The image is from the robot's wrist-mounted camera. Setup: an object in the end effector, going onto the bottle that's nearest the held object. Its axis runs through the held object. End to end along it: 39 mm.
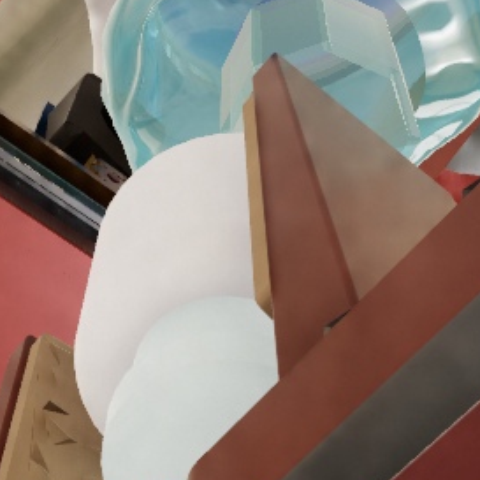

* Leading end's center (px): (238, 267)
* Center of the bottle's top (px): (320, 135)
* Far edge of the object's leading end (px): (248, 387)
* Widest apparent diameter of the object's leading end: 285 px
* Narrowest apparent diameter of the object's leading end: 253 px
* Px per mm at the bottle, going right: 7.9
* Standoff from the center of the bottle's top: 28.2 mm
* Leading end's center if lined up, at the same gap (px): (335, 254)
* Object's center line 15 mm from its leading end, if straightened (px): (237, 351)
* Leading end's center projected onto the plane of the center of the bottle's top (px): (238, 147)
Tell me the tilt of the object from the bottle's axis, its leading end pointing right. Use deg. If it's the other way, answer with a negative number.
-1
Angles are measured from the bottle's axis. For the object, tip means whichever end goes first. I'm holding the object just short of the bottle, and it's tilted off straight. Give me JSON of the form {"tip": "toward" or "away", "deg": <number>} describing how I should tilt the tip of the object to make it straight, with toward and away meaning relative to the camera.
{"tip": "toward", "deg": 6}
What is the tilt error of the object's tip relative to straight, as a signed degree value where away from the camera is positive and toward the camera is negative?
+6°
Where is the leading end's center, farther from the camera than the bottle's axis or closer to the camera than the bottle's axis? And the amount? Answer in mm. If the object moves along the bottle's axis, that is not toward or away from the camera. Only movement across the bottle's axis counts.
1.0 mm farther
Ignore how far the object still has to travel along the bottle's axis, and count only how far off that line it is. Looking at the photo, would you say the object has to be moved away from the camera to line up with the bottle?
No
